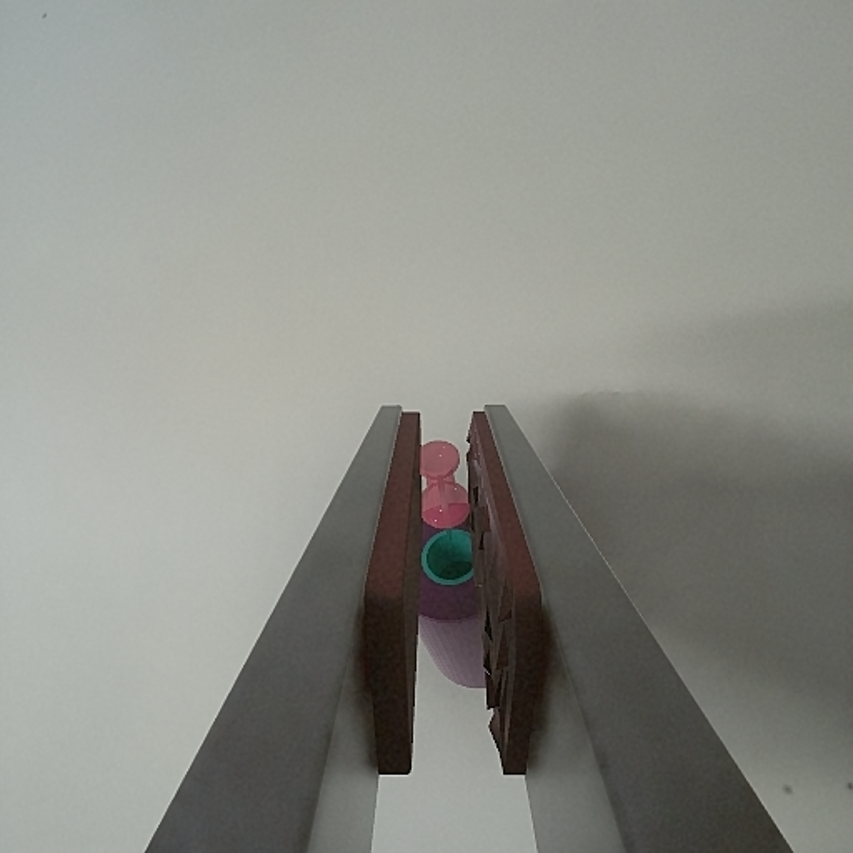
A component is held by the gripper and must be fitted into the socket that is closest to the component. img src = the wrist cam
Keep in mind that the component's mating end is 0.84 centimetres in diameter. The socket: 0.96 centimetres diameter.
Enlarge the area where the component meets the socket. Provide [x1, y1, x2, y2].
[360, 420, 560, 620]
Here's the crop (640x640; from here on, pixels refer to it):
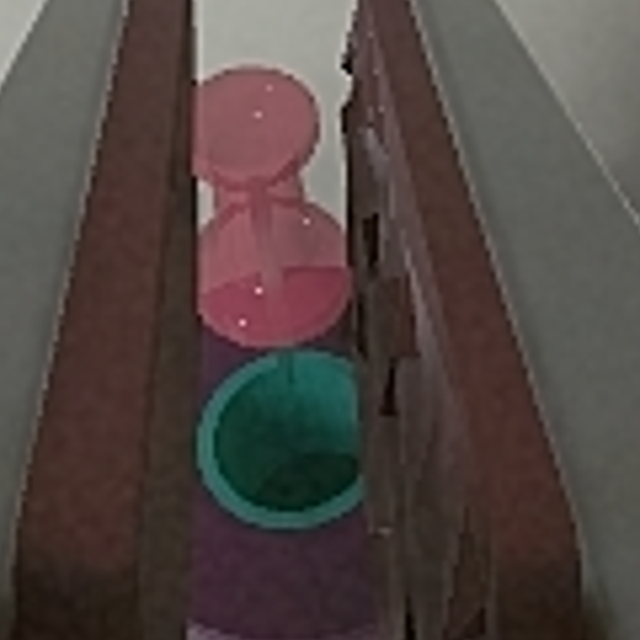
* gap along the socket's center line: 1.2 mm
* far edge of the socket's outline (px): x=271, y=368

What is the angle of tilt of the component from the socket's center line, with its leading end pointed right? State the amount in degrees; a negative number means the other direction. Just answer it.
-5

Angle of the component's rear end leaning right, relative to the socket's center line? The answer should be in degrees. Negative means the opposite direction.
5
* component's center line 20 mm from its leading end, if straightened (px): x=219, y=168
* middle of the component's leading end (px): x=290, y=385
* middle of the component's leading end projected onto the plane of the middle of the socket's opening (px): x=294, y=396

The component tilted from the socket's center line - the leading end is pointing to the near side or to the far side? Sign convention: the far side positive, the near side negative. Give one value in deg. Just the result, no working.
1
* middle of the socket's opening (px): x=293, y=435
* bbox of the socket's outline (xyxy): [212, 363, 375, 512]
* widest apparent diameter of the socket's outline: 164 px
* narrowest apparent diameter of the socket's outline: 145 px
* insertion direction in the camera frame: [0.21, 0.71, 0.68]

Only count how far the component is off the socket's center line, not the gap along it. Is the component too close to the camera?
No.

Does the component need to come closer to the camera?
Yes.
